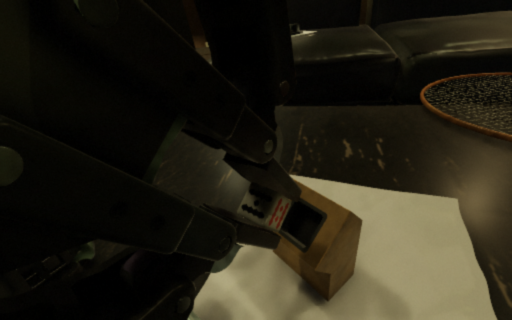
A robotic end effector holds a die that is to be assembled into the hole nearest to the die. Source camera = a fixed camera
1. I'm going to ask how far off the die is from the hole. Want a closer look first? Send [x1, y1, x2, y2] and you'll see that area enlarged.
[220, 150, 350, 280]
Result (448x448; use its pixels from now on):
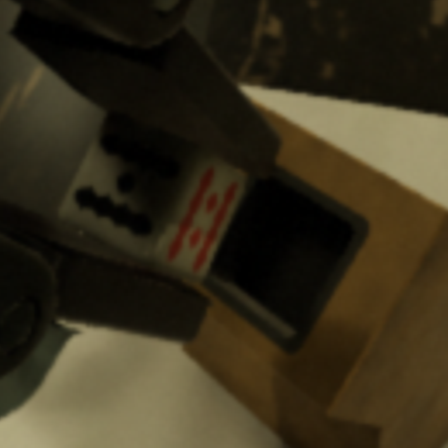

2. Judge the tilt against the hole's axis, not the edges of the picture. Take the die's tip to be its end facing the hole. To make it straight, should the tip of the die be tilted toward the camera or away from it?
The tip should be tilted 6° toward the camera.

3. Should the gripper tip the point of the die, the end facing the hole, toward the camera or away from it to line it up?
Toward the camera

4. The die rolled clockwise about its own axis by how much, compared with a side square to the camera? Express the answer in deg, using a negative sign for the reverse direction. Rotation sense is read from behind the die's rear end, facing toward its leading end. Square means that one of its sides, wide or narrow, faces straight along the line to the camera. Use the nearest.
-3

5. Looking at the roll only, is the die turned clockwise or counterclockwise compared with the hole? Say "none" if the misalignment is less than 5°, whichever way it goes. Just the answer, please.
Counterclockwise

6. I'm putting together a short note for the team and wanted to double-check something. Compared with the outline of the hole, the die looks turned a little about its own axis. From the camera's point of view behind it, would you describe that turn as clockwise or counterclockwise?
Counterclockwise

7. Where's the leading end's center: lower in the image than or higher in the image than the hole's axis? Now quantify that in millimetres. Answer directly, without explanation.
Lower, 0.6 mm

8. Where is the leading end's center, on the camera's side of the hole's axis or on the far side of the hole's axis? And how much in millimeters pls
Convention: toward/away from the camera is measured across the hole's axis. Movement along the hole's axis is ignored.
Far side, 1.5 mm
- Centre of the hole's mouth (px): [276, 250]
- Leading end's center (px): [180, 210]
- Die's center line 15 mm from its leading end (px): [128, 182]
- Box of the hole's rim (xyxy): [201, 169, 357, 340]
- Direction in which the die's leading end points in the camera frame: [0.48, 0.39, 0.78]
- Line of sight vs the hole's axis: 29°
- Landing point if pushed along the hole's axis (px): [267, 250]
